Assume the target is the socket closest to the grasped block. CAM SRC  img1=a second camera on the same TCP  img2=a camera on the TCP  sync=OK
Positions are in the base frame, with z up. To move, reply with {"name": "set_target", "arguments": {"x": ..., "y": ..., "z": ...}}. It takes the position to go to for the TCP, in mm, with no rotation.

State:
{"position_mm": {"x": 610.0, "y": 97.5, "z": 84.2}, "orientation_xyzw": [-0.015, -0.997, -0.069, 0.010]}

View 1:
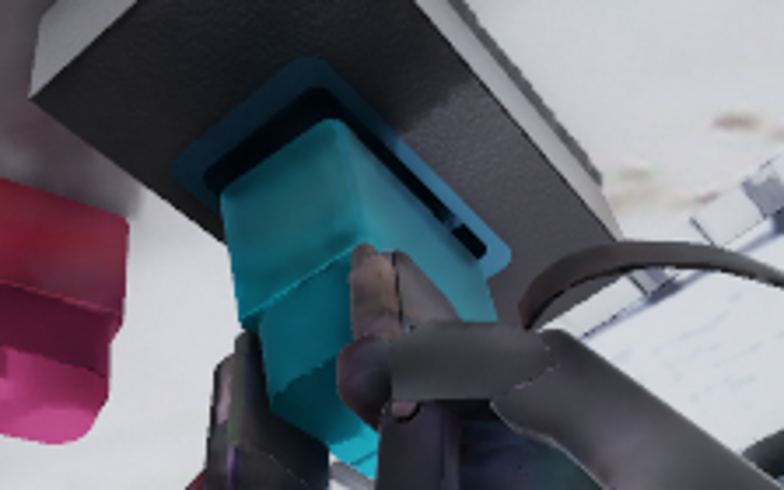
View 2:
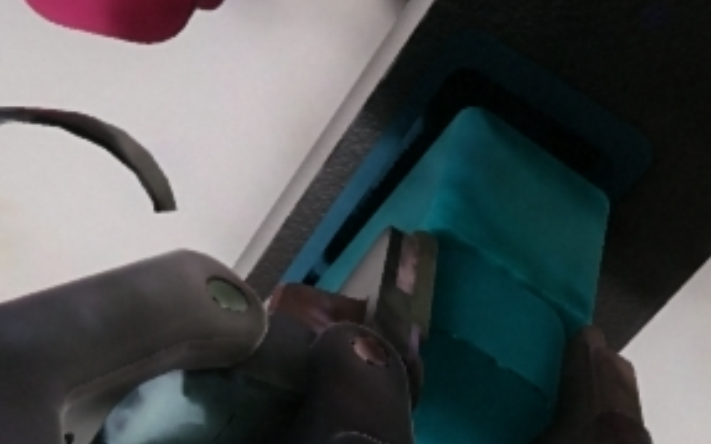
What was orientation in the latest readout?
[-0.015, -0.997, -0.069, 0.010]
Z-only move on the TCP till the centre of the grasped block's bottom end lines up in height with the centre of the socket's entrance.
{"name": "set_target", "arguments": {"x": 610.0, "y": 97.5, "z": 77.2}}
